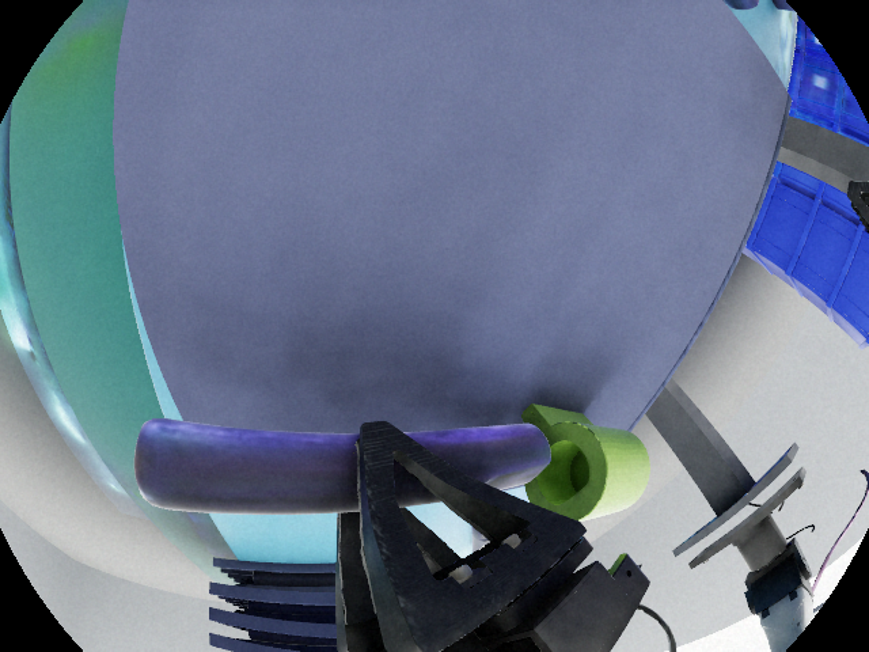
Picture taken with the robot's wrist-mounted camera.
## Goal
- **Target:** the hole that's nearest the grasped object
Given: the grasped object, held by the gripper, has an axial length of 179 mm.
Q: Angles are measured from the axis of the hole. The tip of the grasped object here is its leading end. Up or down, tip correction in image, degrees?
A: Down 10°

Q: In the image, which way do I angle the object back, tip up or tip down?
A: Tip down

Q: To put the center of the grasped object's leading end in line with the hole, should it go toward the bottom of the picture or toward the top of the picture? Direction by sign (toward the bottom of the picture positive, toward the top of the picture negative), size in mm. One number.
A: +10.7

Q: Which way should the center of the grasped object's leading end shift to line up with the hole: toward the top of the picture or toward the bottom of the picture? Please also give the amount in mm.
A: down, 10.7 mm

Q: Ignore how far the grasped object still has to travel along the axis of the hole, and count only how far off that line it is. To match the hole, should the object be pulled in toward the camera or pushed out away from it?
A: Pulled in

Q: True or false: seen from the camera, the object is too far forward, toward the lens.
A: False
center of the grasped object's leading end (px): (528, 453)
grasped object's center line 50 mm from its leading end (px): (454, 464)
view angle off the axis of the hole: 36°
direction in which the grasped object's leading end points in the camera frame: [0.85, 0.13, 0.51]
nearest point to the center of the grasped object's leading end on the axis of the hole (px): (555, 473)
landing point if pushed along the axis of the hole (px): (534, 453)
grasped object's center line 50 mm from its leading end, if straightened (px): (455, 447)
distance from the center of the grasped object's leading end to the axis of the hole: 22.6 mm
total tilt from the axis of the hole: 10°
